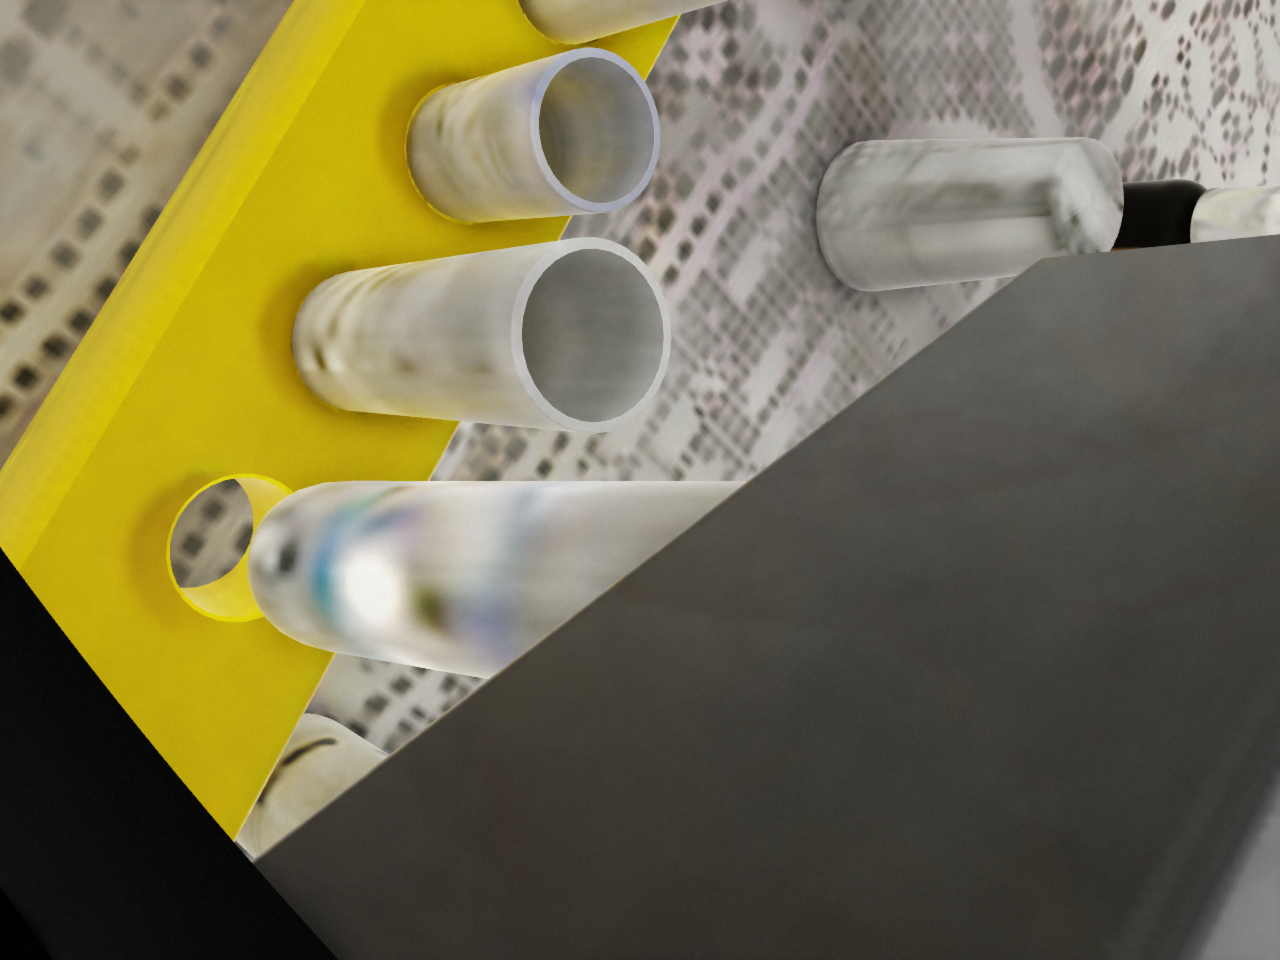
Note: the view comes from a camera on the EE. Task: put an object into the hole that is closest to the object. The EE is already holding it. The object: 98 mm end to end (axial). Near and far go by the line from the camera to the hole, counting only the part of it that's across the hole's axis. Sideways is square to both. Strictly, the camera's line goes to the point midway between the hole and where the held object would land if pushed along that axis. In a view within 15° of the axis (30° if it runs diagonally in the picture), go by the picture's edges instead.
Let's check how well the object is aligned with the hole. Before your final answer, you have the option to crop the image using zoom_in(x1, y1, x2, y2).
zoom_in(80, 220, 720, 860)
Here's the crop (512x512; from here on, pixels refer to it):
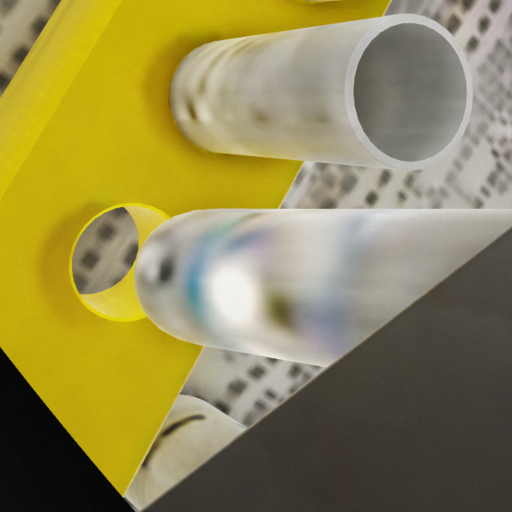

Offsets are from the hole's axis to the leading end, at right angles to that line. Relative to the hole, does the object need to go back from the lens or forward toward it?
Back from the lens, 4 mm.

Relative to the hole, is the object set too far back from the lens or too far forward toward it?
Too far forward toward the lens, 4 mm.

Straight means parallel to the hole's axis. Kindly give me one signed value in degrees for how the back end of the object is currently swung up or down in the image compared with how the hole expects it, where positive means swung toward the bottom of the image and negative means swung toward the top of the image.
-10°

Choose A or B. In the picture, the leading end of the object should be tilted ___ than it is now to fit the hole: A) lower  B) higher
B

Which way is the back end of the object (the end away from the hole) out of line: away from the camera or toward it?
Away from the camera

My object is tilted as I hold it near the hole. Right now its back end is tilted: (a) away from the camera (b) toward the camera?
a
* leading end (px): (176, 273)
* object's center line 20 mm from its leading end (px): (282, 283)
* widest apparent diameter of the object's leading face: 109 px
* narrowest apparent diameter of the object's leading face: 93 px
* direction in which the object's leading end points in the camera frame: [-0.75, -0.01, 0.66]
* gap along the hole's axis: 23 mm
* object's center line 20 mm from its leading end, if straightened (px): (252, 305)
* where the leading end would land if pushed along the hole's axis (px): (109, 245)
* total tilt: 12 degrees
